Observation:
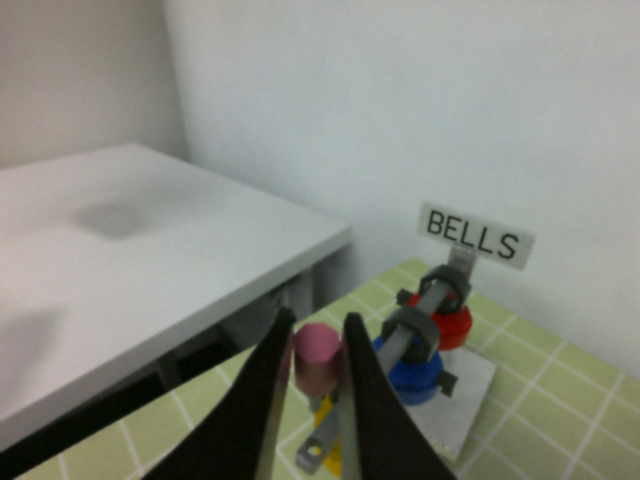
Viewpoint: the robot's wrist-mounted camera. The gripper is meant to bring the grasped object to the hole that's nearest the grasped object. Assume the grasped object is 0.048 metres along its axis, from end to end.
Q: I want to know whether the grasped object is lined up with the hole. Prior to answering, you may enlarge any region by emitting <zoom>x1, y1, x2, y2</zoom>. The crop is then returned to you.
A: <zoom>260, 330, 410, 480</zoom>
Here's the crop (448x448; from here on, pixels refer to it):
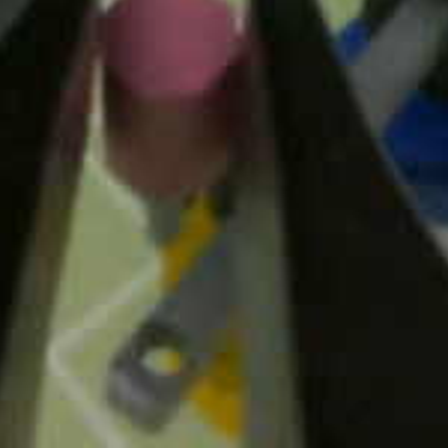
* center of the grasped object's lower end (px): [163, 244]
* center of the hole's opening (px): [163, 346]
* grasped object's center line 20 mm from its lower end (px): [165, 167]
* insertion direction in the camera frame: [-0.02, 0.85, 0.53]
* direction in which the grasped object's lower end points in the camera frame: [-0.02, 0.77, 0.63]
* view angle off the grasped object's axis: 26 degrees
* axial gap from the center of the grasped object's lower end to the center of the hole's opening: 9.1 mm
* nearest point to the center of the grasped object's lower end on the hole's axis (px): [164, 308]
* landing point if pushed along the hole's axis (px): [162, 282]
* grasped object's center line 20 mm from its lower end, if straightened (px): [165, 149]

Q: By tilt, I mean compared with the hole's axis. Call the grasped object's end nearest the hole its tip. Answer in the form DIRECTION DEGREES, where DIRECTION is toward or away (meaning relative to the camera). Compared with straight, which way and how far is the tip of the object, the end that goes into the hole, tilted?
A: away 7

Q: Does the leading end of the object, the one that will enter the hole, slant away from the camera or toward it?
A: away

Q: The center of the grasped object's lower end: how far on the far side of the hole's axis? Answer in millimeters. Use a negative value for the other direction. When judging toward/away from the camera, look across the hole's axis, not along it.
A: 8.9

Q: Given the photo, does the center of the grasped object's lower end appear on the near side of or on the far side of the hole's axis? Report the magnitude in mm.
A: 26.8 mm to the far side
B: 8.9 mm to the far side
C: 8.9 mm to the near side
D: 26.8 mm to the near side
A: B
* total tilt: 7 degrees
